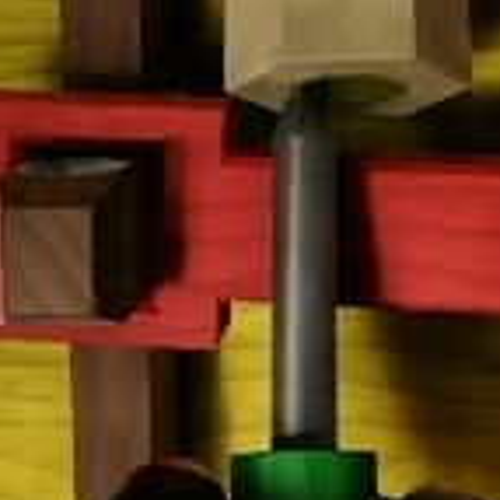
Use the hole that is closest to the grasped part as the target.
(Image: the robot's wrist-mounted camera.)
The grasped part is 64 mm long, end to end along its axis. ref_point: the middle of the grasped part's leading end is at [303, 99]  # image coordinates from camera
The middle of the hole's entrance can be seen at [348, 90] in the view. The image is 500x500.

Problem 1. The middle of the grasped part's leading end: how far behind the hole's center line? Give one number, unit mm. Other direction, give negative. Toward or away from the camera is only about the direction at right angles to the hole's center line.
2.4
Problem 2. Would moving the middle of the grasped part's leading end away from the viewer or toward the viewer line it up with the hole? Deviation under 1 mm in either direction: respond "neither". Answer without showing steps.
toward
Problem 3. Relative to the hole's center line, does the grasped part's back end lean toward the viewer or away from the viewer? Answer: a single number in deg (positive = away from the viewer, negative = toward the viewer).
-1
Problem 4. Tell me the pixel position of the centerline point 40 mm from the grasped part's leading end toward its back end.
[304, 468]
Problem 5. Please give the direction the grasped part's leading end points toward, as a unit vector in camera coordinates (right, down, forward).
[-0.02, -0.94, 0.34]
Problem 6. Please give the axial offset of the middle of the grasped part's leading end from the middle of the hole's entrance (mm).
0.4 mm
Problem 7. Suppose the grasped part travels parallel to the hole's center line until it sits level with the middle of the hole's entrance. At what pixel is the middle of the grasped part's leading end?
[303, 96]
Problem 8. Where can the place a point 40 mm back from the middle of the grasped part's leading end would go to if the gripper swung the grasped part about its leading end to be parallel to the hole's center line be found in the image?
[306, 469]
